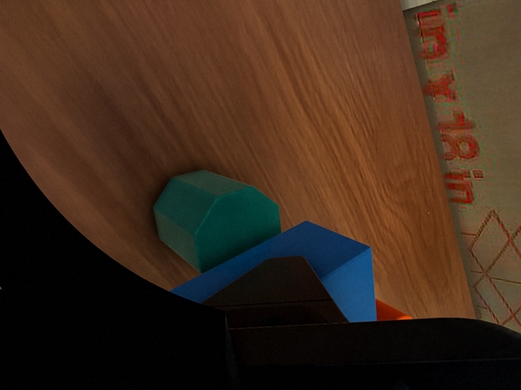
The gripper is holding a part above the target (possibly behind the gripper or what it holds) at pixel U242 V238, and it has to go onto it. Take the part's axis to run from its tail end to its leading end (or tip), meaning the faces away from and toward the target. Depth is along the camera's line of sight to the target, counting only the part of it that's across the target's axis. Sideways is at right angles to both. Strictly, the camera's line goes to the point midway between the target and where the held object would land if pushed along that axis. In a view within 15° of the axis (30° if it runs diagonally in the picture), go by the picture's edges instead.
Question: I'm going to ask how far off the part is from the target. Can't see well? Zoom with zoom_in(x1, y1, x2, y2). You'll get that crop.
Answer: zoom_in(90, 80, 400, 390)
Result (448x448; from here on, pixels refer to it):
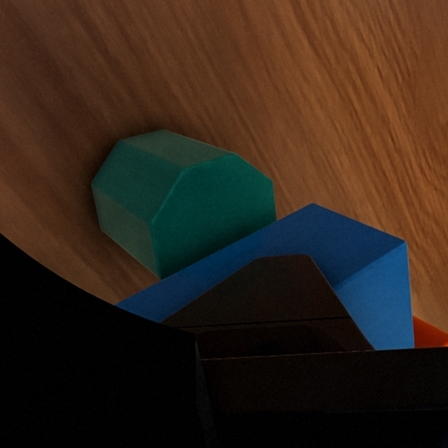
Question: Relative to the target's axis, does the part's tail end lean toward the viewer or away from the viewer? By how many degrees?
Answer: away, 1°
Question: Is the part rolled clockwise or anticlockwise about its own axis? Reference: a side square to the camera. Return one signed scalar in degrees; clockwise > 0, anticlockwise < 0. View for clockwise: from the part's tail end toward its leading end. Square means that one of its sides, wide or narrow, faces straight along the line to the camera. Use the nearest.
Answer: +31
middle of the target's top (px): [220, 228]
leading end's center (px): [223, 305]
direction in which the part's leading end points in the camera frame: [-0.57, -0.22, 0.79]
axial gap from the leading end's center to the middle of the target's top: 11.5 mm
